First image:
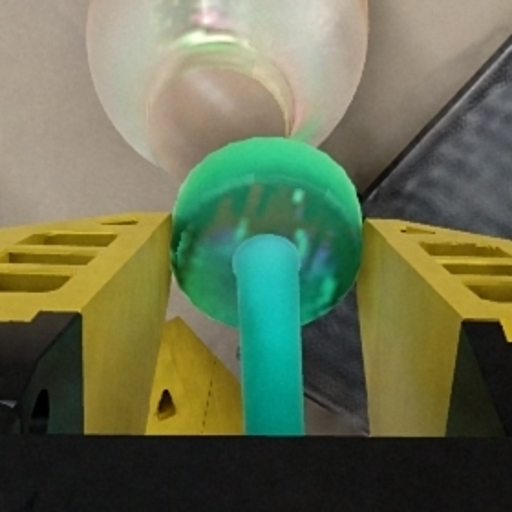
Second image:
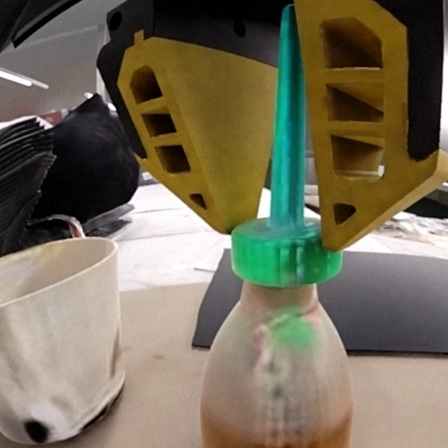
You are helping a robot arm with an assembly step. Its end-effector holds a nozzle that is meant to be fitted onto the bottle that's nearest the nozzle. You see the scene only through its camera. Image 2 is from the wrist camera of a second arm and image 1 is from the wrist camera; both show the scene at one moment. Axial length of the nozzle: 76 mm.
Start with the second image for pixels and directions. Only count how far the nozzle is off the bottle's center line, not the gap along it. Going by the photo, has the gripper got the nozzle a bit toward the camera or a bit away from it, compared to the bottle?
A bit toward the camera, 14.7 mm.
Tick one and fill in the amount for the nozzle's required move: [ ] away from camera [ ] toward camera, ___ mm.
Away from camera, 14.7 mm
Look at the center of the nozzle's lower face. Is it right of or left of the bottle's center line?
Right
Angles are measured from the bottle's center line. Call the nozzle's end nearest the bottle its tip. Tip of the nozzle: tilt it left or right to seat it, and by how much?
Left by 3°
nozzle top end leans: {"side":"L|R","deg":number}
{"side":"L","deg":3}
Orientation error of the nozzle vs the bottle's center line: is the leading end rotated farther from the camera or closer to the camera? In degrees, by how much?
3 deg farther
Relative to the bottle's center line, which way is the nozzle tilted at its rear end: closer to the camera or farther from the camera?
Closer
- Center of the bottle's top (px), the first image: (217, 132)
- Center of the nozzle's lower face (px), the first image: (267, 215)
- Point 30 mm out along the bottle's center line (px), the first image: (208, 220)
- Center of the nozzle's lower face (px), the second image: (286, 266)
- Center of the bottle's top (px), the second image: (280, 276)
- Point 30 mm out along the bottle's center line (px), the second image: (283, 189)
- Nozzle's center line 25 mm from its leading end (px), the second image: (285, 183)
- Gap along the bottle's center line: 8.6 mm
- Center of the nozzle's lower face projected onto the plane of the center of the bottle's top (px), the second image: (285, 292)
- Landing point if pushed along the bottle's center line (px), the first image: (267, 191)
